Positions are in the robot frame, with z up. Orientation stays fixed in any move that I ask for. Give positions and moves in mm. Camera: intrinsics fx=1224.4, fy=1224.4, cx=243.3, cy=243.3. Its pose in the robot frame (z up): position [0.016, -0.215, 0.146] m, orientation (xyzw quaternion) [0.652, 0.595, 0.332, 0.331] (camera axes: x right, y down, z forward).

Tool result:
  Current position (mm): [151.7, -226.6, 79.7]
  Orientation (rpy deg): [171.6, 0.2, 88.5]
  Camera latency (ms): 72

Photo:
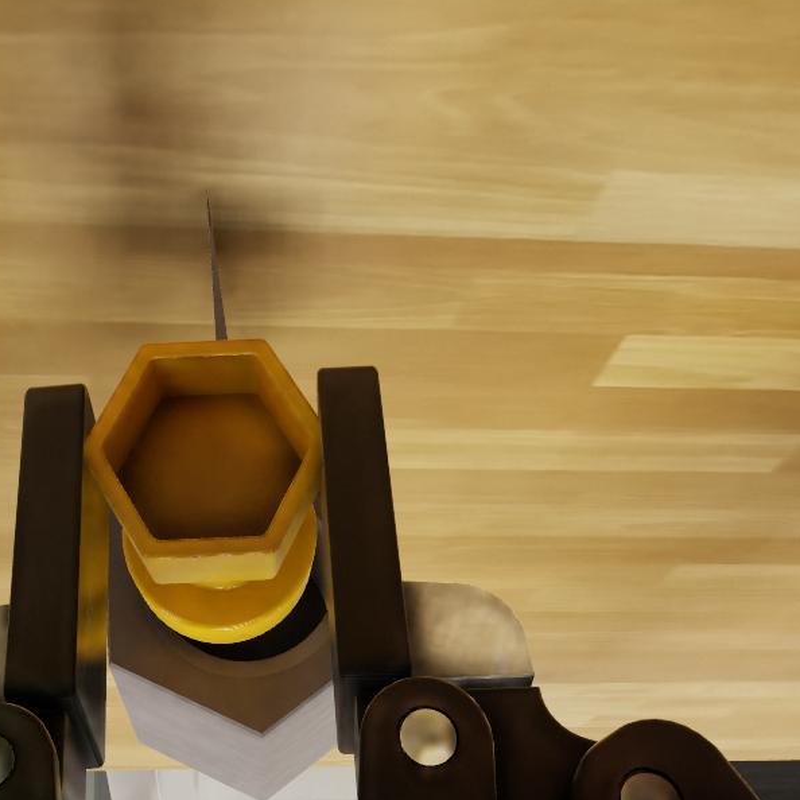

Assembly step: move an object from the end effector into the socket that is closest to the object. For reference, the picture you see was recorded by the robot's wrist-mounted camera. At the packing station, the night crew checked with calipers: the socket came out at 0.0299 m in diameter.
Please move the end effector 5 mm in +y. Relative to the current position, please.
[0.0, 5.0, 0.0]
